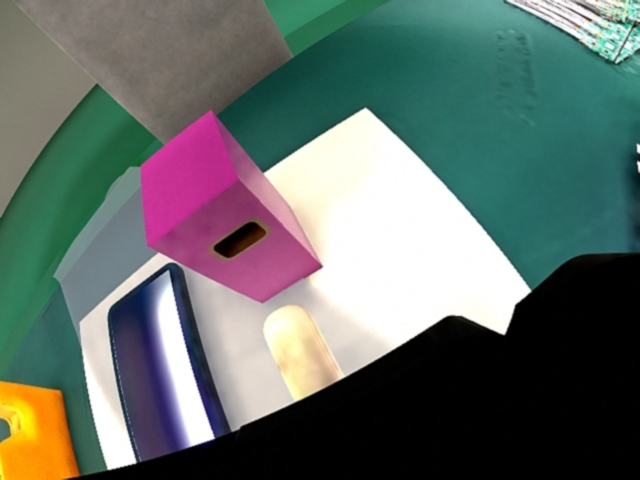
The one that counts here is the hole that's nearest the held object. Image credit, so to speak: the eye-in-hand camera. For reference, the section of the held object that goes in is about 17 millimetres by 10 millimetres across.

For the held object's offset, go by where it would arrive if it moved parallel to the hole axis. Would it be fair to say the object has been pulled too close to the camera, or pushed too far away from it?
pushed

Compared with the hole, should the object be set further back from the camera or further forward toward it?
Further forward

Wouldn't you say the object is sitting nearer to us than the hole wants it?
No

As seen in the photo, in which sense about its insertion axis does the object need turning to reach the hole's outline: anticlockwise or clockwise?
anticlockwise

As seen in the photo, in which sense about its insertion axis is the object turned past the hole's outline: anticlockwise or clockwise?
clockwise

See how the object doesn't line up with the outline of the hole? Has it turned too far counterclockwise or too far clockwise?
clockwise

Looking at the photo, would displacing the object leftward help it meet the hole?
Yes

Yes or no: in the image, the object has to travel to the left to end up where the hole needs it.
Yes

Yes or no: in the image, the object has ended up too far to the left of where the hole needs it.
No
